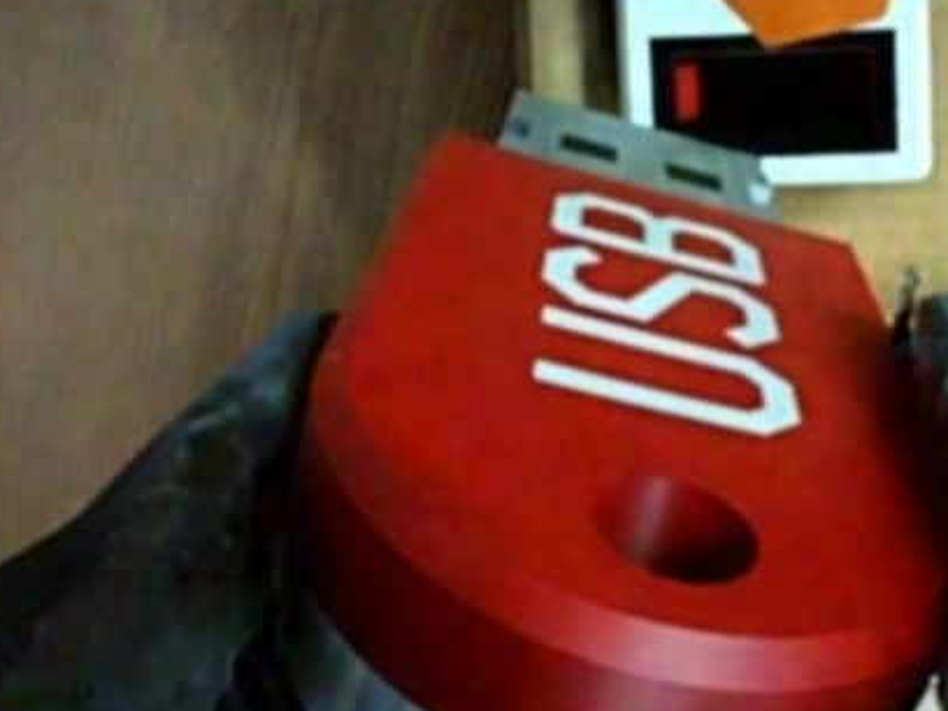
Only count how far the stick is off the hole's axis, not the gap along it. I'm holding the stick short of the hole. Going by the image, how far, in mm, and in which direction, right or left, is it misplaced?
18.3 mm, left

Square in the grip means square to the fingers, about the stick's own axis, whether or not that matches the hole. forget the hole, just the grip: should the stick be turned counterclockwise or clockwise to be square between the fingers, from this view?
counterclockwise

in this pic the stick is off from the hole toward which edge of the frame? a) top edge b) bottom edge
b

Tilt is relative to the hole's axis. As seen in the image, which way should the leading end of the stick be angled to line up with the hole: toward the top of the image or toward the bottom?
bottom

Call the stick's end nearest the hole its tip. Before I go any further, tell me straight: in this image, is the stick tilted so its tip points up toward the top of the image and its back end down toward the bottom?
Yes

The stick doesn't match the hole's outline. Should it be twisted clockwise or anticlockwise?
anticlockwise

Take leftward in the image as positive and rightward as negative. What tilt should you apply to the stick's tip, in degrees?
-8°

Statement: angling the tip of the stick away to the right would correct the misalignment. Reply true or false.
true

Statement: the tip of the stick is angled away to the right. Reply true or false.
false
